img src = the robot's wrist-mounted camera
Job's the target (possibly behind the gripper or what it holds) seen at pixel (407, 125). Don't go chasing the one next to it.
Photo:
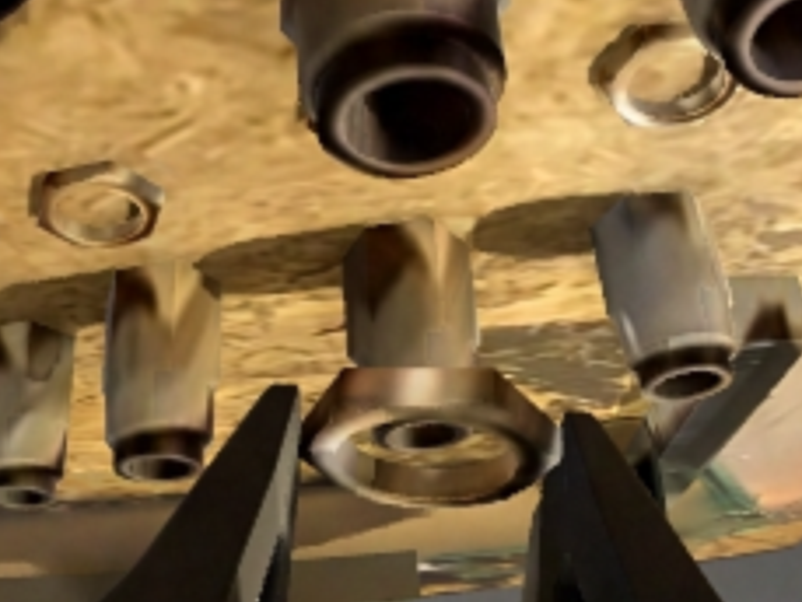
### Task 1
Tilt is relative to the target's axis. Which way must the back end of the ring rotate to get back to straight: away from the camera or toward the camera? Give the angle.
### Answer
Away from the camera, 7.5°
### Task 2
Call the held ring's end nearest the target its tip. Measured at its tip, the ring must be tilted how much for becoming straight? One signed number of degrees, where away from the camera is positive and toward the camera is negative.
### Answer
-7.5°
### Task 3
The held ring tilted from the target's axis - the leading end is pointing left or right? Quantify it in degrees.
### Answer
8.2° right
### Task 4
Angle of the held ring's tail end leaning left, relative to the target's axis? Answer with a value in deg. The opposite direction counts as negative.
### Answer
8.2
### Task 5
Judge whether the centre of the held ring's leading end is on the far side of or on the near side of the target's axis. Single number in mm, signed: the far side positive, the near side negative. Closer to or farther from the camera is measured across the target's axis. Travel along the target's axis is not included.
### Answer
9.2
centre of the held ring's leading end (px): x=429, y=429
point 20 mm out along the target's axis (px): x=422, y=271
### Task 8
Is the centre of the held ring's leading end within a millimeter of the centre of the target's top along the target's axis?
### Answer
no
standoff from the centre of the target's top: 34.2 mm
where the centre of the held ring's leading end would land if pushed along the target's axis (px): x=403, y=172
